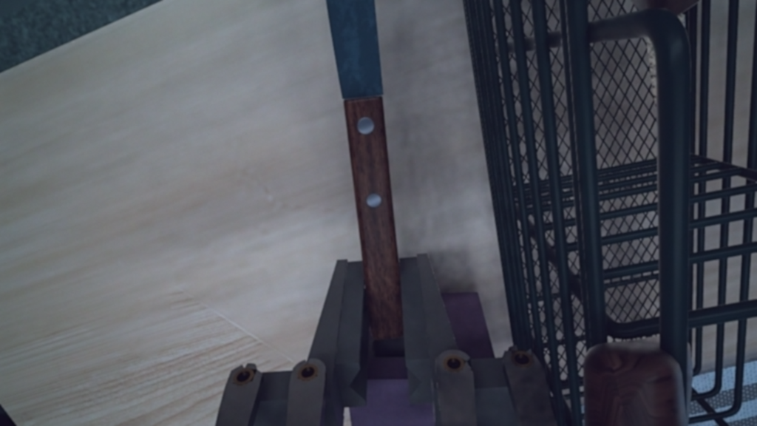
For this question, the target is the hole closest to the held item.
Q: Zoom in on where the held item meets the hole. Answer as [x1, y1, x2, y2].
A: [280, 200, 450, 370]
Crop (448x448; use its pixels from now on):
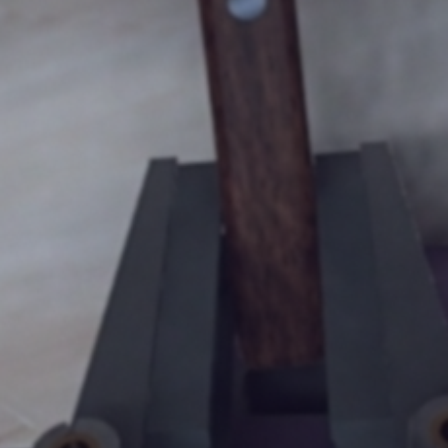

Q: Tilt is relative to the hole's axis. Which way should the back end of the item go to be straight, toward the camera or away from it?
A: Away from the camera, by 2°.

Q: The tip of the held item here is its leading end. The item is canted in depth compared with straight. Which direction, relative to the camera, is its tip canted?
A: Away from the camera

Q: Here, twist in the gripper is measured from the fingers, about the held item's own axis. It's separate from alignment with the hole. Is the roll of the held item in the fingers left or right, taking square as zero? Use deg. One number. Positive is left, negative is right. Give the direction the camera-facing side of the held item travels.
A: -3

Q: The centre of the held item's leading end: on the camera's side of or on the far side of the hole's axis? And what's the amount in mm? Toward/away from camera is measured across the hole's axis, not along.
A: far side, 0.4 mm

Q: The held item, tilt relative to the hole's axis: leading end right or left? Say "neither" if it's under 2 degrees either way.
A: neither

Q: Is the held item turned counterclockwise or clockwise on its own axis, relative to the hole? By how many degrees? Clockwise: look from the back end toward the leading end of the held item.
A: counterclockwise, 7 degrees

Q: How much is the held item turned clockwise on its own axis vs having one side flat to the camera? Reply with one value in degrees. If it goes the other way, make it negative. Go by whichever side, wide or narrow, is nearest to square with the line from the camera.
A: 1
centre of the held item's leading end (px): [285, 355]
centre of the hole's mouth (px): [296, 387]
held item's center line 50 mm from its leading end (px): [254, 71]
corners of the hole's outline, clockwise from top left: [246, 363], [352, 360], [351, 414], [237, 416]
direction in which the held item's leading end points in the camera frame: [0.10, 0.94, 0.34]
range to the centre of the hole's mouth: 19.2 cm
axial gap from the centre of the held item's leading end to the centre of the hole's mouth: 6.0 mm
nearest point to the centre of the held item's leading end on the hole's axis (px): [293, 356]
